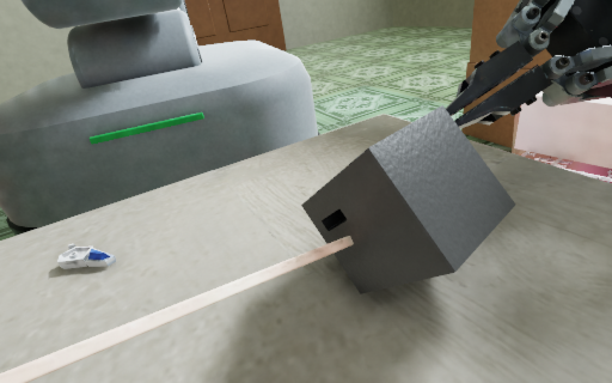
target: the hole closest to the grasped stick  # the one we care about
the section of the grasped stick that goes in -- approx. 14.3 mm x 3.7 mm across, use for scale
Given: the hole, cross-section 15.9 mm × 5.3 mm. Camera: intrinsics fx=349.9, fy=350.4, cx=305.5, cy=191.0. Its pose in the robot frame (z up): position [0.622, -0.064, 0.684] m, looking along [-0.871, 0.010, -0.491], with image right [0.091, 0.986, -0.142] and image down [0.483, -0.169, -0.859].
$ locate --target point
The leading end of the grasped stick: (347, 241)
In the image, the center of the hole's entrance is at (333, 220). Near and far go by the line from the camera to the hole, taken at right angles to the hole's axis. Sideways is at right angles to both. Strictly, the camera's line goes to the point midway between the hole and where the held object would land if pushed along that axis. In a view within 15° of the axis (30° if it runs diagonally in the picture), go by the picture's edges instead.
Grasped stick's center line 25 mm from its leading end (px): (296, 262)
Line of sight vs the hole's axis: 56°
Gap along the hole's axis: 1.7 mm
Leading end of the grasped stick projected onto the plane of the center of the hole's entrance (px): (350, 239)
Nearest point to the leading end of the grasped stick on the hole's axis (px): (330, 222)

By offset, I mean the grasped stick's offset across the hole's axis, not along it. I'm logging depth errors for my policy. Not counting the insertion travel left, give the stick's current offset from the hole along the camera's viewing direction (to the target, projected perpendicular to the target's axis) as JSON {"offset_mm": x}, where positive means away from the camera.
{"offset_mm": -1.4}

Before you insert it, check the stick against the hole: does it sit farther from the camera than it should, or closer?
Closer

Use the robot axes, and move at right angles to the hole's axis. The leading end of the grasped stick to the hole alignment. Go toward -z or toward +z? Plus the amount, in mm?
5.9 mm +z

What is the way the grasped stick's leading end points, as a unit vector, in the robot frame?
[-0.55, 0.80, -0.23]

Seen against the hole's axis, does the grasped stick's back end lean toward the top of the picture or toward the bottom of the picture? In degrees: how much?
12° up

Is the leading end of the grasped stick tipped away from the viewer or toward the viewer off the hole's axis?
Away

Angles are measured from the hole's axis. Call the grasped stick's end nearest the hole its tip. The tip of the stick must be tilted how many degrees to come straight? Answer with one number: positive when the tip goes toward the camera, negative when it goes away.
+7°

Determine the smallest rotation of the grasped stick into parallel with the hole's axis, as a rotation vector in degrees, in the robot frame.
[11, 8, 3]
